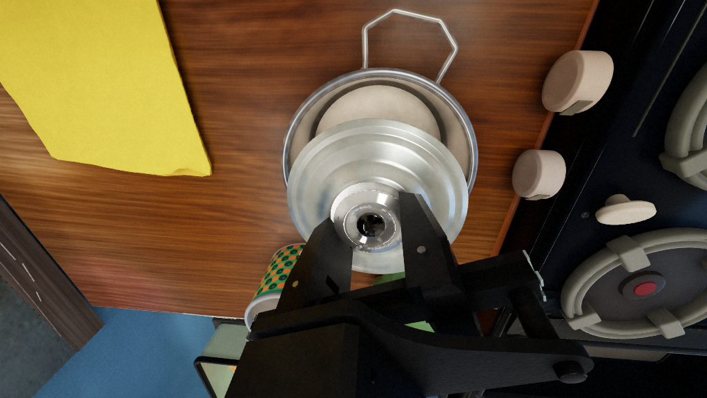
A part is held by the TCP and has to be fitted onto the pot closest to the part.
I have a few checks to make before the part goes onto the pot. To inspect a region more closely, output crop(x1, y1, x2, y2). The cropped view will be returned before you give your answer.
crop(200, 0, 590, 390)
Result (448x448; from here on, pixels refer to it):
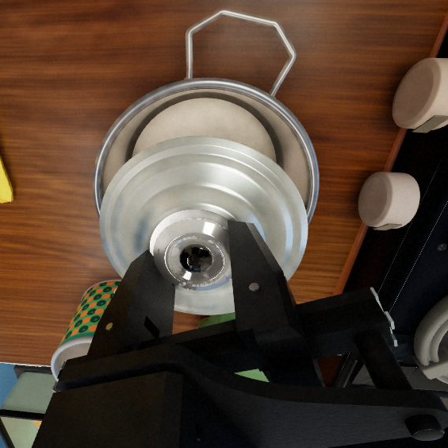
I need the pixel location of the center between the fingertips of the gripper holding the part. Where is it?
(198, 256)
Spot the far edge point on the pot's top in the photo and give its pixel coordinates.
(201, 288)
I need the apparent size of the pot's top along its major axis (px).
228 px
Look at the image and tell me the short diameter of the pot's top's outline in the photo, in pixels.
209 px
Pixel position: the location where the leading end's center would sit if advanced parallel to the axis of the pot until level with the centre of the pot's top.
(198, 231)
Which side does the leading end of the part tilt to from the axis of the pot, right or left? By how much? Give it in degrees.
Right, 4°
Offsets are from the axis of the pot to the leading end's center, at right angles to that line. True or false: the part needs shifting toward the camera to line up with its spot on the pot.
True
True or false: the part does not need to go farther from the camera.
True
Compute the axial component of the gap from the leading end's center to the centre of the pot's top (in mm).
6 mm
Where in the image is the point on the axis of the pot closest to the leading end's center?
(202, 209)
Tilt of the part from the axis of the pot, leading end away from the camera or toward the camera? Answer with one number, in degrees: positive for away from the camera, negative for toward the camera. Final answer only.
0
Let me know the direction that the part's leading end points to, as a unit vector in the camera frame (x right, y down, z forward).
[0.14, -0.50, 0.85]
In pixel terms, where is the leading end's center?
(198, 238)
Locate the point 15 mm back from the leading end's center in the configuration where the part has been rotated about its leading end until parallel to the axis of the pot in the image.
(198, 258)
